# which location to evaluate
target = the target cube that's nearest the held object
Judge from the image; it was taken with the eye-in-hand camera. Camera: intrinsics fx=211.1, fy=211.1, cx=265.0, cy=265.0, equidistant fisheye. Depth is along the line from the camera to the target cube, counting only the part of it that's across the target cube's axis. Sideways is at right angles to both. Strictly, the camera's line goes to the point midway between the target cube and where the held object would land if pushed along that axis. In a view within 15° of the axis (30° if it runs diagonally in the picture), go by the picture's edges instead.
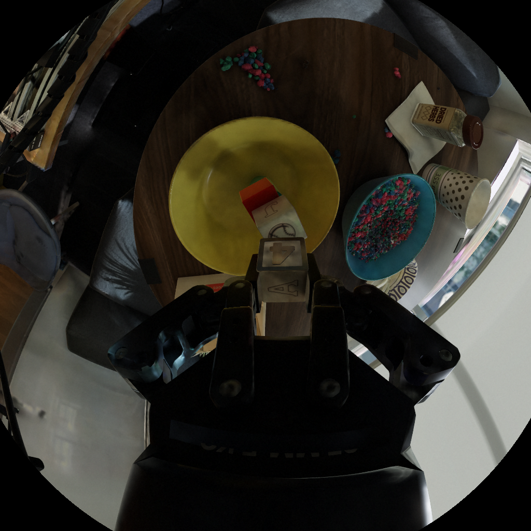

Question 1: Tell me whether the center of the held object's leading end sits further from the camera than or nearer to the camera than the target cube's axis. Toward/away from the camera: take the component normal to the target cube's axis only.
further
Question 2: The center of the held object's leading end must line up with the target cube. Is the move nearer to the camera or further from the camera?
nearer
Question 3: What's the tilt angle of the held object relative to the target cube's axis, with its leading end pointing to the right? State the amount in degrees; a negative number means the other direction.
15.1
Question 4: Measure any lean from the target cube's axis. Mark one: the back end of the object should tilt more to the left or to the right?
right
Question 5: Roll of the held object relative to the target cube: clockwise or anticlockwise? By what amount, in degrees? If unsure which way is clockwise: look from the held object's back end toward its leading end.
clockwise, 20.5 deg
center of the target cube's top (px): (283,232)
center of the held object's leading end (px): (283,254)
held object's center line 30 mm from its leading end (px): (283,287)
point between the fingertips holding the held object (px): (283,266)
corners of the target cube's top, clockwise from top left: (256,227), (294,207), (308,238), (273,255)
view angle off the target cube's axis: 33.0 deg
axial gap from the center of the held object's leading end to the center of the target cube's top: 15.5 mm
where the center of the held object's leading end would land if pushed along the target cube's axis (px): (277,243)
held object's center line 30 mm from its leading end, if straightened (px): (295,283)
